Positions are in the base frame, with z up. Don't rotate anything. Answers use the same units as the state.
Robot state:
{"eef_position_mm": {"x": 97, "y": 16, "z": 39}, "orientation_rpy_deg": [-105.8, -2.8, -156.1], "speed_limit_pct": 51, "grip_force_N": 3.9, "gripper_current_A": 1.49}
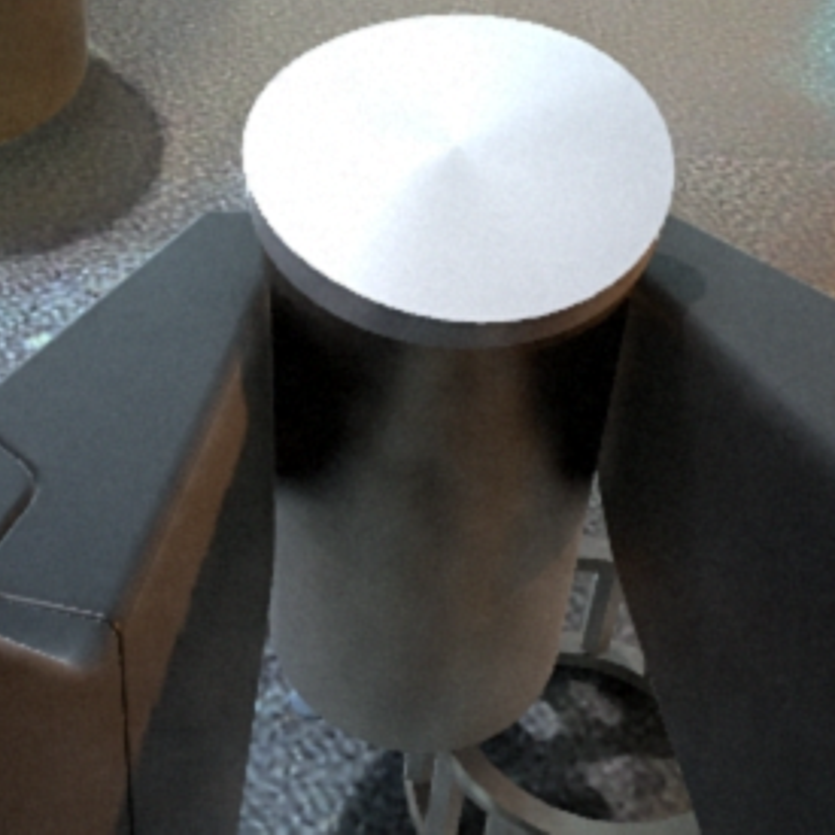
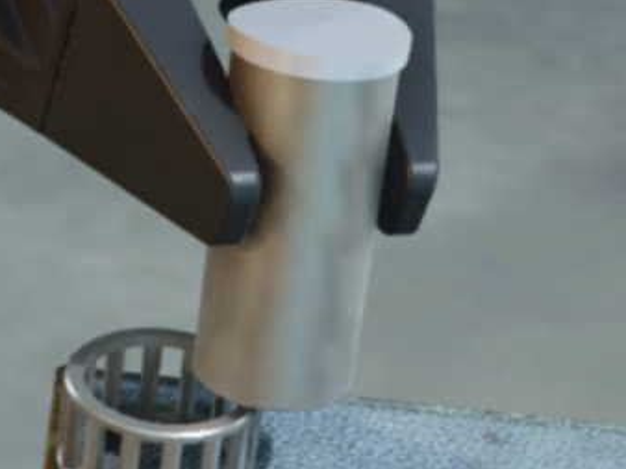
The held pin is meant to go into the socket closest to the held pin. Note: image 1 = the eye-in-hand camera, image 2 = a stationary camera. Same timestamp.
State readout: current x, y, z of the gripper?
{"x": 97, "y": 16, "z": 39}

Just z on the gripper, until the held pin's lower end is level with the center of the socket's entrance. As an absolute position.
{"x": 97, "y": 16, "z": 38}
